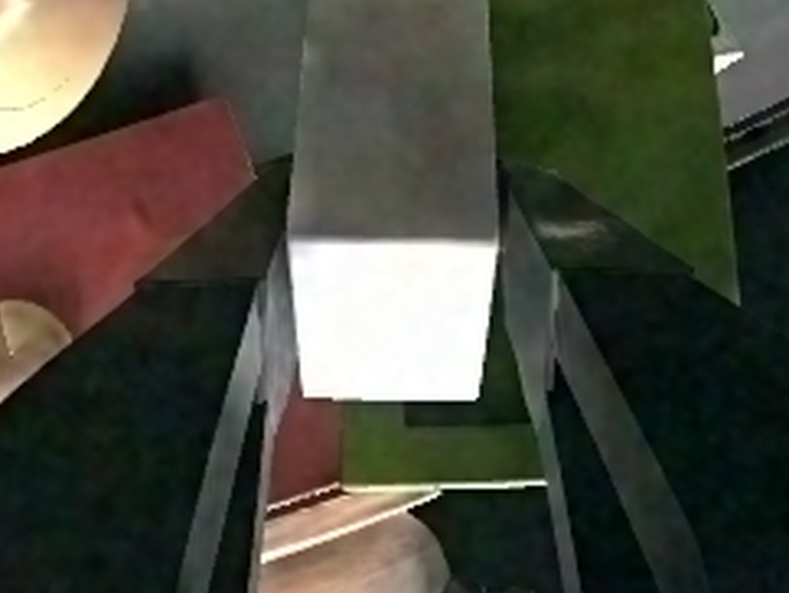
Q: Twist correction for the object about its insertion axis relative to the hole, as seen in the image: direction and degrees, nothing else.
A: counterclockwise 2°
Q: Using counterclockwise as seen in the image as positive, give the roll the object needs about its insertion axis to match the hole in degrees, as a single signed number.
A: 2
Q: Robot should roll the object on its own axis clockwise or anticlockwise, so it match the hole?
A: anticlockwise
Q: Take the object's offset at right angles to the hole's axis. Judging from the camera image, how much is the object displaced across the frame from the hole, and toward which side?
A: 13.0 mm toward the left
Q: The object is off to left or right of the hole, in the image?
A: Left
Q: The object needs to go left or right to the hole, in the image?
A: Right
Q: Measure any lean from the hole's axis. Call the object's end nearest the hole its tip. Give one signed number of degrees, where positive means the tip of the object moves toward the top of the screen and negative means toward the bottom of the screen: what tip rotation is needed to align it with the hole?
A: 21
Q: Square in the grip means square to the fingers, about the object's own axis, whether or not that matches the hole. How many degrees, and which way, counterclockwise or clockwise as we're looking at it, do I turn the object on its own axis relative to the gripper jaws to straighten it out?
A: 2 degrees counterclockwise
